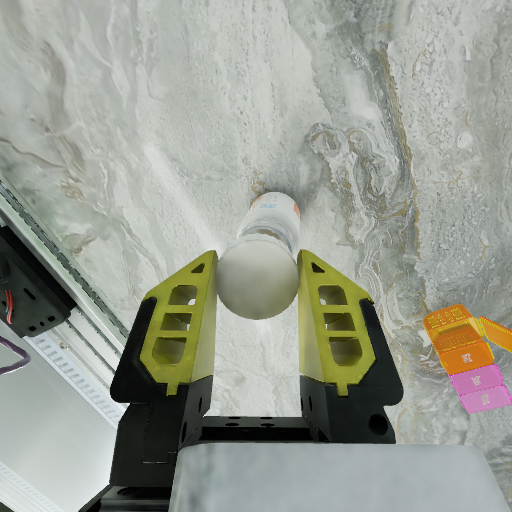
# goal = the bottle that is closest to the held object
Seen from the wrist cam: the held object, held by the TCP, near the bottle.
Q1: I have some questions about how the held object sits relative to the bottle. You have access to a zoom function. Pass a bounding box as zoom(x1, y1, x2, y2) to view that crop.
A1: zoom(180, 190, 350, 360)
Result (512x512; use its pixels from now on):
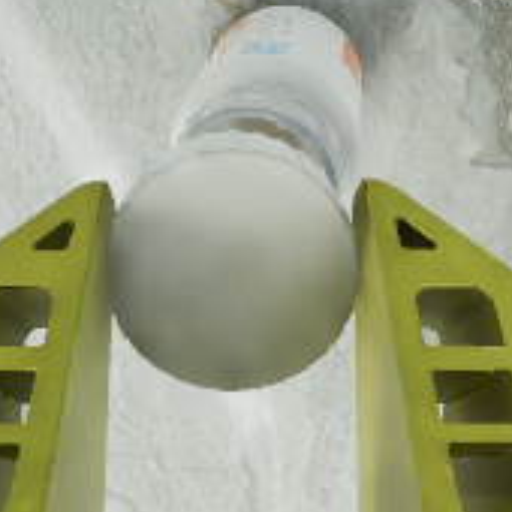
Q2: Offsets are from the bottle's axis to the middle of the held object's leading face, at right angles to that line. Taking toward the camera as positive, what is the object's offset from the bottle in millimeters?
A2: 2 mm
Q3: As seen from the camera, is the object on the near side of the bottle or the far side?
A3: near
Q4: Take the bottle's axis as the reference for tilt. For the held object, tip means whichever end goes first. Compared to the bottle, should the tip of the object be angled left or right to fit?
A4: Right.
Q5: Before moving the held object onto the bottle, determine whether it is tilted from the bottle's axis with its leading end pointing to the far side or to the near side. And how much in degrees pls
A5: 13° to the far side
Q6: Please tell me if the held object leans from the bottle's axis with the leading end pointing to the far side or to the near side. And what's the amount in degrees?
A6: 13° to the far side
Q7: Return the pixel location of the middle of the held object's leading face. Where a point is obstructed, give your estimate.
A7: (232, 247)
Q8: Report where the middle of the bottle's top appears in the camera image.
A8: (251, 189)
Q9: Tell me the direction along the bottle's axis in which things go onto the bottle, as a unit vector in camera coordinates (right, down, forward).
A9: [0.15, -0.42, 0.89]
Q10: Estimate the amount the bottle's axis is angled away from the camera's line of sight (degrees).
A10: 26
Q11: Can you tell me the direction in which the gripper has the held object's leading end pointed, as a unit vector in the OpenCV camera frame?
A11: [0.00, -0.24, 0.97]
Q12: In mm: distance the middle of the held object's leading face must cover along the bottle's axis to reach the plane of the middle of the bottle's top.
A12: 29 mm
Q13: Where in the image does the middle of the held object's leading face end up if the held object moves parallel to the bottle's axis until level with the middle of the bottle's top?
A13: (252, 180)
